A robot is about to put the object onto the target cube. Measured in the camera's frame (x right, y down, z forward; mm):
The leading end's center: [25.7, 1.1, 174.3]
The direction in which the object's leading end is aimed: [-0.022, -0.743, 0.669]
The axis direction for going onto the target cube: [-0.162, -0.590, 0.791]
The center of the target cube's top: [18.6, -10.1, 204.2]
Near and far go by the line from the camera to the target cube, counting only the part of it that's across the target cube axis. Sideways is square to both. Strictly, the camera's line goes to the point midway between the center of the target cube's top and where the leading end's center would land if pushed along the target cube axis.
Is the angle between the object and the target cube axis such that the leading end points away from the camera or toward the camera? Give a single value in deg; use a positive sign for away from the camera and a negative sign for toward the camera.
-7
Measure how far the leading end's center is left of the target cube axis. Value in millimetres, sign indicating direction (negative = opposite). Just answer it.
-5.4
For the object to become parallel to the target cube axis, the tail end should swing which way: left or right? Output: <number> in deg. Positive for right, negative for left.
12
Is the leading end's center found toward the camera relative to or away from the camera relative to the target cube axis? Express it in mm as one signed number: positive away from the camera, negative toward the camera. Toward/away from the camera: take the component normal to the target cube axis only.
-7.4
